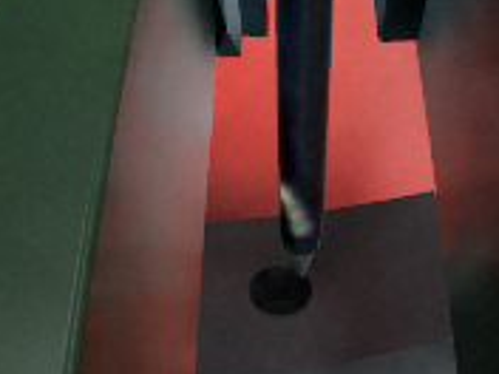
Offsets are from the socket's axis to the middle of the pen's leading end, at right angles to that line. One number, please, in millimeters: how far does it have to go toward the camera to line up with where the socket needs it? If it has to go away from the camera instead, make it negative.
+2.6 mm
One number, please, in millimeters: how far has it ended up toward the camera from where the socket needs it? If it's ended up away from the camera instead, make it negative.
-2.6 mm
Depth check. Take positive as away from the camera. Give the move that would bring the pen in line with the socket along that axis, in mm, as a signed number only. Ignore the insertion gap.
-2.6
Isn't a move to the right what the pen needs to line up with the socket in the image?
No
